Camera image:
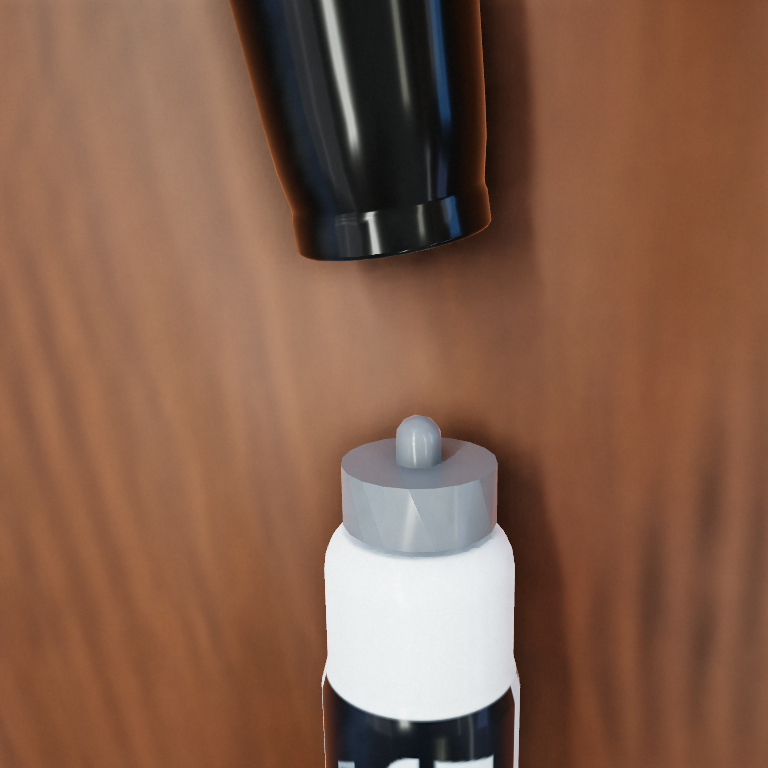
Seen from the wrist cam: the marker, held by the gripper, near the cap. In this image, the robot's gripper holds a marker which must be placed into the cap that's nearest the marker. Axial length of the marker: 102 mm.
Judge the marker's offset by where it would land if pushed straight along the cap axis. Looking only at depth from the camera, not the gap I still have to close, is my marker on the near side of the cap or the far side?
It's on the near side.
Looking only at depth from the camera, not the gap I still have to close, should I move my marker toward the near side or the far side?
Toward the far side.
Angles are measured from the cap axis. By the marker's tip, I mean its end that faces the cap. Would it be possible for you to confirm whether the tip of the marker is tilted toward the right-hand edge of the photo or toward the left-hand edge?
It is tilted toward the right-hand edge.
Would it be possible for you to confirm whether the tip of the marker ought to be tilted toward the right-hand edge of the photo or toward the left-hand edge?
It ought to be tilted toward the left-hand edge.
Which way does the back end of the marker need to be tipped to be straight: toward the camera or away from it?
The back end needs to be tipped away from the camera.
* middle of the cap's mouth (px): [394, 236]
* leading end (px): [418, 415]
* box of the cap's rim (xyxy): [308, 216, 480, 260]
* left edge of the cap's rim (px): [306, 251]
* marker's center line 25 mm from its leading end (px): [421, 683]
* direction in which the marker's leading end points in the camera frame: [-0.02, -0.97, -0.26]
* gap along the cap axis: 14.7 mm
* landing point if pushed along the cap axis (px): [389, 241]
